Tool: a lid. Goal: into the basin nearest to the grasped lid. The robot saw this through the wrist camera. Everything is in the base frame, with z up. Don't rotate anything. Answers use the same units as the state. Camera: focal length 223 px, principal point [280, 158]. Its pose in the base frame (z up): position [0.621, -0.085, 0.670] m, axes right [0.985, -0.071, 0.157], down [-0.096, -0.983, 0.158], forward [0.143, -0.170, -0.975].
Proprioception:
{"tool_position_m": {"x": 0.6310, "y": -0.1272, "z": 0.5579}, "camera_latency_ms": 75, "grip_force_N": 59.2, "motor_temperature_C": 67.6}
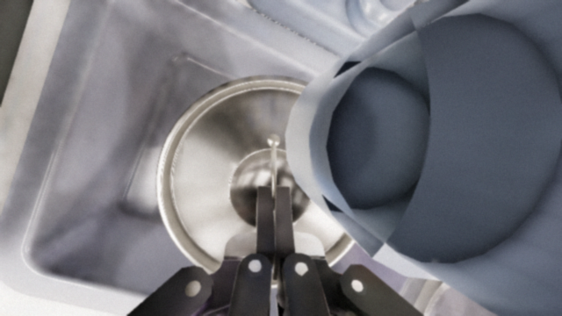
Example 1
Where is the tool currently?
{"x": 0.6310, "y": -0.1272, "z": 0.5579}
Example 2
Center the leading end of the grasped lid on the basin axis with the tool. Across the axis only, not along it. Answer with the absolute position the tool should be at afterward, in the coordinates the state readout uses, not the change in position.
{"x": 0.6320, "y": -0.1391, "z": 0.5579}
